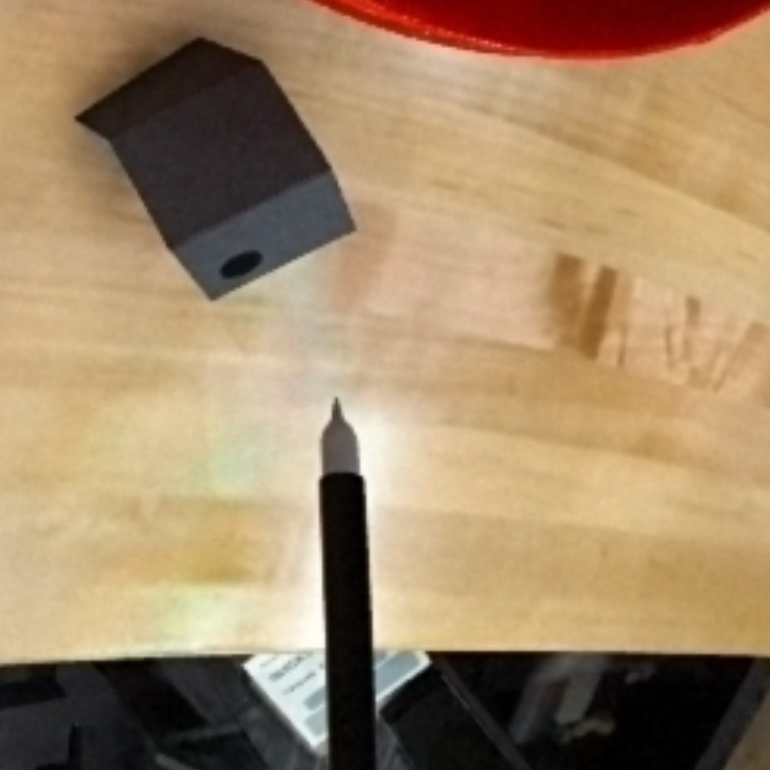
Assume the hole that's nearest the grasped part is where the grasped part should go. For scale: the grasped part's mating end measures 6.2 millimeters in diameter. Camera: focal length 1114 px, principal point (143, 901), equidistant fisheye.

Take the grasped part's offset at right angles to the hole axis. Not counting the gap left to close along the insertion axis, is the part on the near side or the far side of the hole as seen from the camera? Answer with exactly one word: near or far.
near

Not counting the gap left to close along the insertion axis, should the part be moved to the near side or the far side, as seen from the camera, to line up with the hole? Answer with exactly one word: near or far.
far

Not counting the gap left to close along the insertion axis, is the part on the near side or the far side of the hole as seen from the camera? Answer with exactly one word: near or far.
near

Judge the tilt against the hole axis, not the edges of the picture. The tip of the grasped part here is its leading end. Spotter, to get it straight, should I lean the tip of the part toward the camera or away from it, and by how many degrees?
Toward the camera, 11°

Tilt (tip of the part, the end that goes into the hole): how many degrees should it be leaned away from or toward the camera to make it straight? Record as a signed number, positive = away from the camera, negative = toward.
-11°

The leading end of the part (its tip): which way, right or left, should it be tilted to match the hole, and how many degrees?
Left, 20°

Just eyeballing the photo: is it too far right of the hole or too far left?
It's too far right.

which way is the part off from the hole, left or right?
right
